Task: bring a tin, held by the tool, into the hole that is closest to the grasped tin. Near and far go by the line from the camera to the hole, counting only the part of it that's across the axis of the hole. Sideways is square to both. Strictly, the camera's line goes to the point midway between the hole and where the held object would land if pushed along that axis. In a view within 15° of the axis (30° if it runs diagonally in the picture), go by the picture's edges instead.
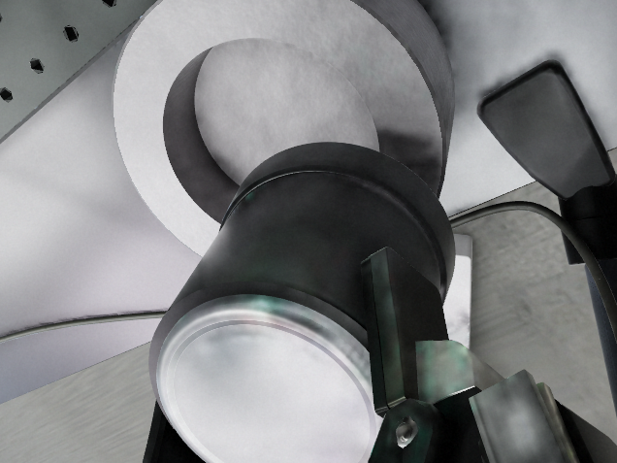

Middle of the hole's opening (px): (266, 151)
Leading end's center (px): (336, 249)
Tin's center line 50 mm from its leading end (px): (296, 347)
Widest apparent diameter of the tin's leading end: 232 px
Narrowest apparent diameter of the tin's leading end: 197 px
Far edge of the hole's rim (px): (229, 230)
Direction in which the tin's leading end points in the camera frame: [0.27, -0.41, 0.87]
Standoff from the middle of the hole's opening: 18.2 mm
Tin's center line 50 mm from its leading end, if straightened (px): (293, 361)
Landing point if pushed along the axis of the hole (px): (348, 220)

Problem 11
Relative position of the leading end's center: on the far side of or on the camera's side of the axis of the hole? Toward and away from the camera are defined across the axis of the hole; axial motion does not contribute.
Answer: Far side

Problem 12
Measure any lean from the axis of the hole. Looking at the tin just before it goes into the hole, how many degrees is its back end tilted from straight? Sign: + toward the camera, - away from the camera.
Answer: +6°

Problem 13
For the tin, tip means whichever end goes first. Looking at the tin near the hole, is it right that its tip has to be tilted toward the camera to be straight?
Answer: Yes

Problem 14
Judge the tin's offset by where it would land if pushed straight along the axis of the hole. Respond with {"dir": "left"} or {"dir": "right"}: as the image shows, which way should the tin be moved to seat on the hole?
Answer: {"dir": "left"}

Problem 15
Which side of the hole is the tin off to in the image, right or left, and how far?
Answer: Right, 36.3 mm
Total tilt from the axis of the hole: 6 degrees
